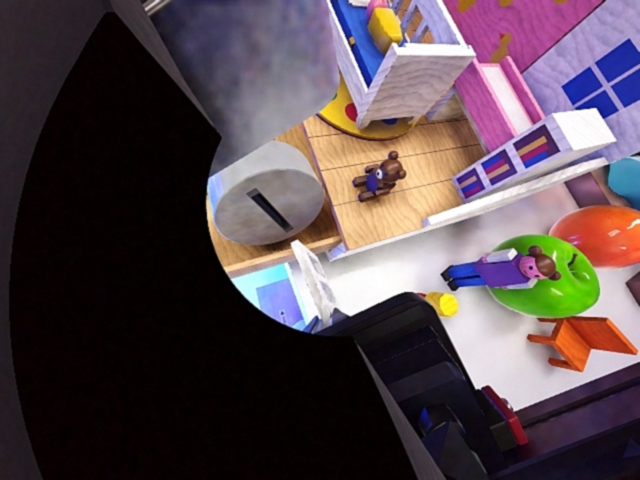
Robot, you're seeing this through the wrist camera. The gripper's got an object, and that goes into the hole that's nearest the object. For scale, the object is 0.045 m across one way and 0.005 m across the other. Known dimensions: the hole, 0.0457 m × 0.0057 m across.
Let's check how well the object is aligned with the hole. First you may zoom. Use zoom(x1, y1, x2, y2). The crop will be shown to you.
zoom(200, 140, 410, 350)
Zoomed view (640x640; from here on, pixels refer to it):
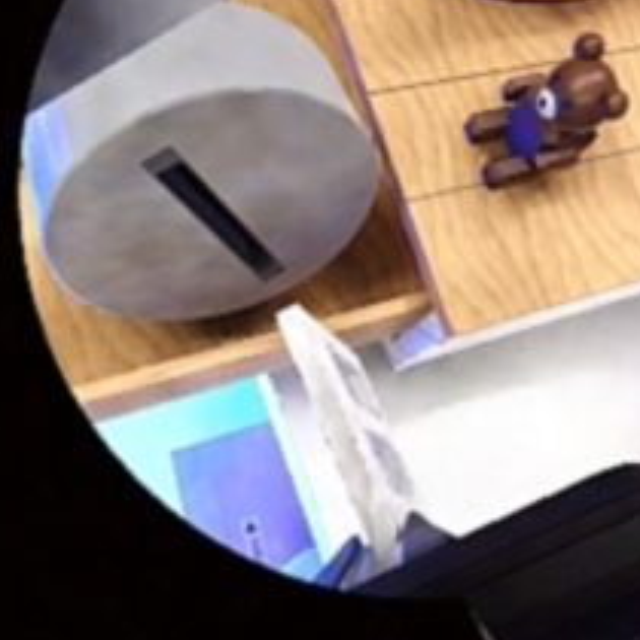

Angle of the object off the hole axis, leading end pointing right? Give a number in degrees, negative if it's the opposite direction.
-1
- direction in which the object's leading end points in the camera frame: [-0.40, -0.83, 0.38]
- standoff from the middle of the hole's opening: 25.5 mm
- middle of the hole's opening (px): (224, 225)
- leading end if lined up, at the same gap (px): (260, 320)

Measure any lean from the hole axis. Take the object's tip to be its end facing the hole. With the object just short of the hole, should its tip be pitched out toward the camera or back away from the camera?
Back away from the camera

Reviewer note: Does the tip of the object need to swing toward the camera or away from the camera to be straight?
The tip needs to swing 5° away from the camera.

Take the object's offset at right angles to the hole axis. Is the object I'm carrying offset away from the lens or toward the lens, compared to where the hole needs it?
It's offset away from the lens.

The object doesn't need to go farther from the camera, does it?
No, it doesn't.
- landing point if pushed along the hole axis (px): (284, 250)
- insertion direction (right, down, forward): [-0.38, -0.81, 0.46]
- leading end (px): (321, 337)
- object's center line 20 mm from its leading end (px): (356, 417)

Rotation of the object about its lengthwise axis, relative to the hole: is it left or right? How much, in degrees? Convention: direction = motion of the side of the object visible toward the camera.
0°

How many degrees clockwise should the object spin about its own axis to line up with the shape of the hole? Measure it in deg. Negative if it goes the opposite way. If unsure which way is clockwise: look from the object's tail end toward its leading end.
0
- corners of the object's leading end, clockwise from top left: (274, 314), (296, 302), (357, 355), (340, 364)

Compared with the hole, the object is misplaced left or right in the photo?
Right

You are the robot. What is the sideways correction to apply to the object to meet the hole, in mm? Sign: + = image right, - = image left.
-10.6 mm
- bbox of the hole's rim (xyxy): [155, 160, 277, 274]
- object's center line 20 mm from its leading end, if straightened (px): (353, 415)
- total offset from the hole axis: 20.5 mm
